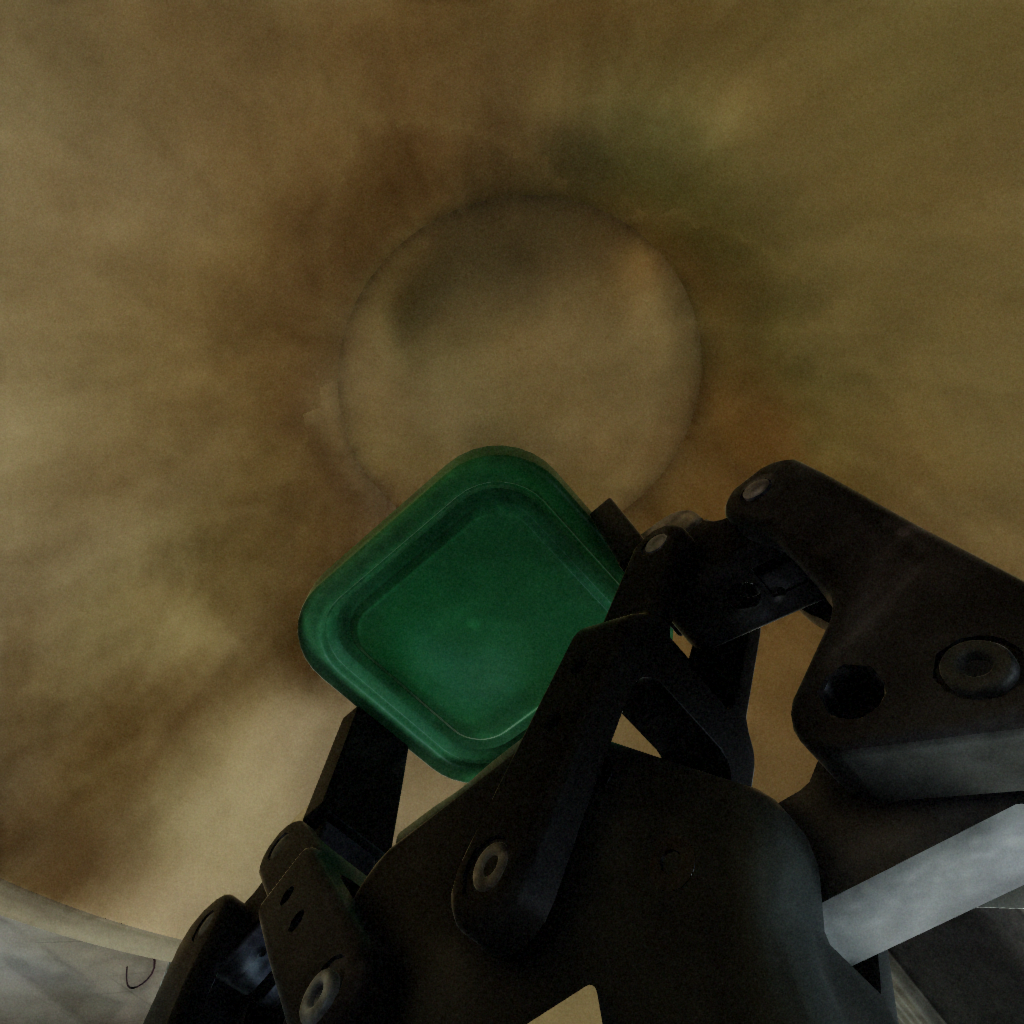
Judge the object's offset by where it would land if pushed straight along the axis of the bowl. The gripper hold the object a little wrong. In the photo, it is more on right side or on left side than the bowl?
Left side
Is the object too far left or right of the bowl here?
left
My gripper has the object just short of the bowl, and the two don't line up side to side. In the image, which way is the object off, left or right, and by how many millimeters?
Left, 27 mm
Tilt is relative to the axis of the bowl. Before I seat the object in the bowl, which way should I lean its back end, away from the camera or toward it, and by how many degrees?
Away from the camera, by 15 degrees.
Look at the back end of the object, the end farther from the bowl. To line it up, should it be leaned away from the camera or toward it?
Away
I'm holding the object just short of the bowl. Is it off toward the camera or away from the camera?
It's off away from the camera.
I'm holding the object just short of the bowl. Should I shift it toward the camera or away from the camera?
I should shift it toward the camera.
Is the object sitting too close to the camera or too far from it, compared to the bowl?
Too far
